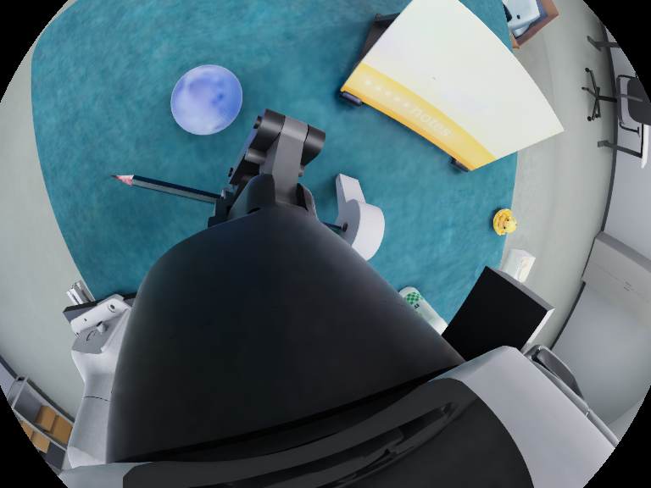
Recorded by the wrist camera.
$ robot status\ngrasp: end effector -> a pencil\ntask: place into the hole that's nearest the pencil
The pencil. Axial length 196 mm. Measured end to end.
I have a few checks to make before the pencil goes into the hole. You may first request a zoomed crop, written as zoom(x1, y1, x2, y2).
zoom(290, 180, 390, 280)
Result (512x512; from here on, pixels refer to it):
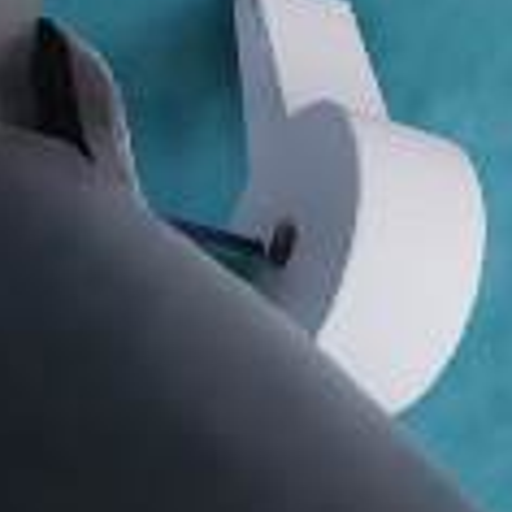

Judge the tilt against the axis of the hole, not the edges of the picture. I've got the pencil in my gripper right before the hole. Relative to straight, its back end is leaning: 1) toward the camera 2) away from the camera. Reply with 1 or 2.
1

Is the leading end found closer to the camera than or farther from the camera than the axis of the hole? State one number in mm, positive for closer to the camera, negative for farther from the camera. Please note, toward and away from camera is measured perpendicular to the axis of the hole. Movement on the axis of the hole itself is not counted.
-2.5

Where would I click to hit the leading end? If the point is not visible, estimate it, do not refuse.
(255, 263)

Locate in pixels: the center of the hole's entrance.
(282, 243)

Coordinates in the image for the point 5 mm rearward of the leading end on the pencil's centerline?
(231, 257)

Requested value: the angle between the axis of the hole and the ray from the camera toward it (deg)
66°

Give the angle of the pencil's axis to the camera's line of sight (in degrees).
57°

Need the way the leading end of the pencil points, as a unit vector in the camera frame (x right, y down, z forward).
[0.84, 0.19, 0.50]

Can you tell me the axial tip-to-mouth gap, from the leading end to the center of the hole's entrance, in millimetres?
3.0 mm

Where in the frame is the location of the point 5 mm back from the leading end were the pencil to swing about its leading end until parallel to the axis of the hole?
(229, 256)

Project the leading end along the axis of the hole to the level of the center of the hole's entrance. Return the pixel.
(270, 267)

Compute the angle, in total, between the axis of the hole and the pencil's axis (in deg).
9°
